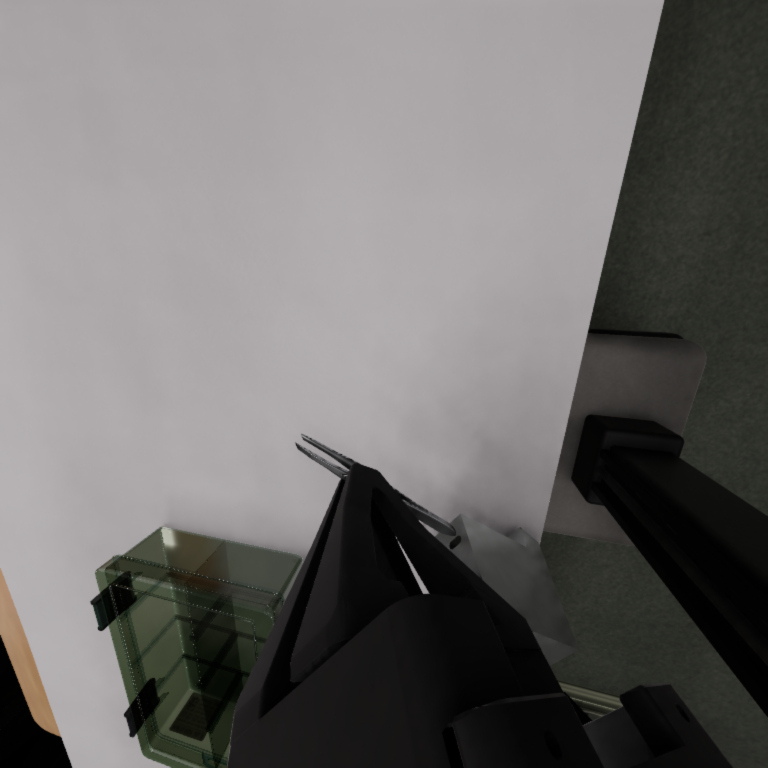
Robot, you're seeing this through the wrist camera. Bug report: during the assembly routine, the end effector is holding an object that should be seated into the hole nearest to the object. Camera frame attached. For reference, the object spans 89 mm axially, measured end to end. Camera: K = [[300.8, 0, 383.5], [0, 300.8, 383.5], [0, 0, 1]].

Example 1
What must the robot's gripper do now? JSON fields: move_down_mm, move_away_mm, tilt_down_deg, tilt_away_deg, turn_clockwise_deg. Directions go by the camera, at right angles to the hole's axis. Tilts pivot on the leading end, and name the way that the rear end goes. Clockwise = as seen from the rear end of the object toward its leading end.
{"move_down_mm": 3.4, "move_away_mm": -0.6, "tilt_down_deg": 4, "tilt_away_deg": -6, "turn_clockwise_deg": 0}
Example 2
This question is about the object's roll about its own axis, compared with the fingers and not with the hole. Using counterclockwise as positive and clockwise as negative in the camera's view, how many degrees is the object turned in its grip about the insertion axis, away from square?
-12°
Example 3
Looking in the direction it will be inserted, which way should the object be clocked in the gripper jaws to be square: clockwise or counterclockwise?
Counterclockwise
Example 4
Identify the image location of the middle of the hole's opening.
x=455, y=542
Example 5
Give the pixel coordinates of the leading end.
x=455, y=534
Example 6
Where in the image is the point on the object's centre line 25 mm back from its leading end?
x=413, y=509
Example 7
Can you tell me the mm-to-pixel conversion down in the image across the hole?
2.2
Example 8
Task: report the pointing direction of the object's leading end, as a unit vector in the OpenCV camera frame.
[0.82, 0.55, 0.16]
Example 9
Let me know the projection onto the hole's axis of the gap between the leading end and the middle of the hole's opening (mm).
1.0
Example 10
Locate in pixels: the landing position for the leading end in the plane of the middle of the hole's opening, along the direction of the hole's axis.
x=456, y=534
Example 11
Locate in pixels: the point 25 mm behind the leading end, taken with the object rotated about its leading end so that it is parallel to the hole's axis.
x=415, y=514
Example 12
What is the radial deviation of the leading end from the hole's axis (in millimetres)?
3.5
